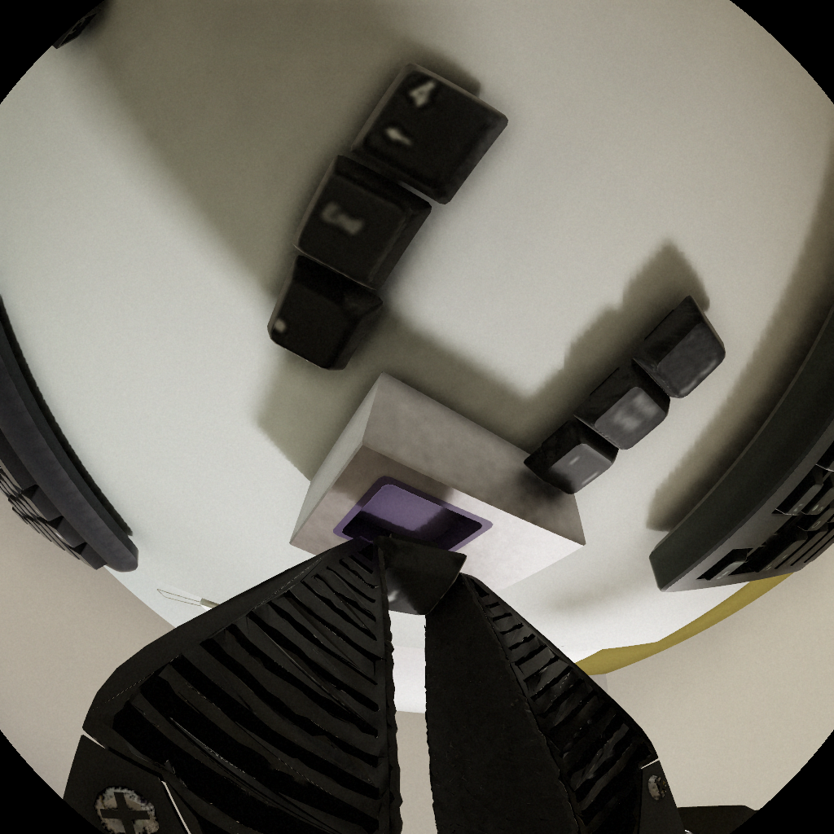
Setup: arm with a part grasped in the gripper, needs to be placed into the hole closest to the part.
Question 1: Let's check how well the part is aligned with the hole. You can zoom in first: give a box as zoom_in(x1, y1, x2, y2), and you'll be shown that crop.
zoom_in(250, 390, 550, 690)
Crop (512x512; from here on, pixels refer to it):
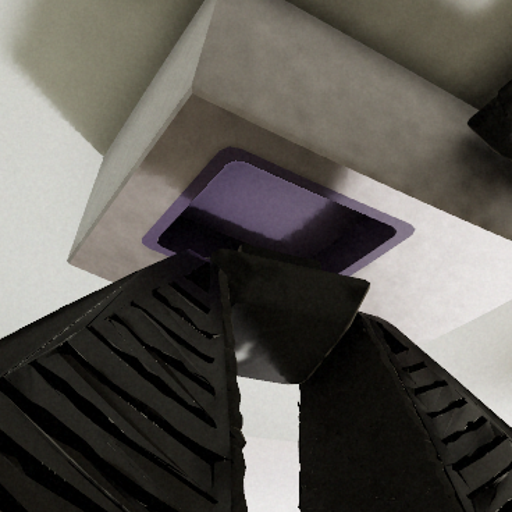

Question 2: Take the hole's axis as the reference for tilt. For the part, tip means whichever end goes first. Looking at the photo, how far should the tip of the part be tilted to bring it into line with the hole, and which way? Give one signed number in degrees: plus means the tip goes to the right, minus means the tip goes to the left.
6°

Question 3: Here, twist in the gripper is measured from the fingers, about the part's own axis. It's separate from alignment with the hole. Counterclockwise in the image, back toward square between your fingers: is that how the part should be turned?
No

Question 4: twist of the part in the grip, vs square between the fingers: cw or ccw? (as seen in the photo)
ccw

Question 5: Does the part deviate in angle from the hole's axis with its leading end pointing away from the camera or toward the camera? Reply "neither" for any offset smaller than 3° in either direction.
Away

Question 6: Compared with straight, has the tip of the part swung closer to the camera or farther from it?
farther

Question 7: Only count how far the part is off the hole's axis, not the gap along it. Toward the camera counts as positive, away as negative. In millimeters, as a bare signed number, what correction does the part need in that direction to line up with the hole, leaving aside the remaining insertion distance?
-1.7

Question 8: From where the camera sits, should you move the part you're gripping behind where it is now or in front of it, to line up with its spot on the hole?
Behind

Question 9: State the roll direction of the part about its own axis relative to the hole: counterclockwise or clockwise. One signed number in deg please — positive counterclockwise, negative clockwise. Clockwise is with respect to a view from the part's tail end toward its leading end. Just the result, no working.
11

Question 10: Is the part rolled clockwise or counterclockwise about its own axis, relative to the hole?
Counterclockwise

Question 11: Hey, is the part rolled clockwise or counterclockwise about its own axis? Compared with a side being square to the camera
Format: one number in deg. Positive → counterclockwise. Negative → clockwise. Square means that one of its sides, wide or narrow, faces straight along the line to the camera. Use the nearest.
-21
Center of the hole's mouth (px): [271, 239]
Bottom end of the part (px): [267, 279]
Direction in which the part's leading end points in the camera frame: [-0.04, -0.46, 0.89]
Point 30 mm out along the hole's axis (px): [243, 469]

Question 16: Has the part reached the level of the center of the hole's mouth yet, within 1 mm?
No
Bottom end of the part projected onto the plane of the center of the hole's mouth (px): [273, 233]
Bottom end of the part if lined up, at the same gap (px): [265, 285]
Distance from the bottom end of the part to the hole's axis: 1.7 mm
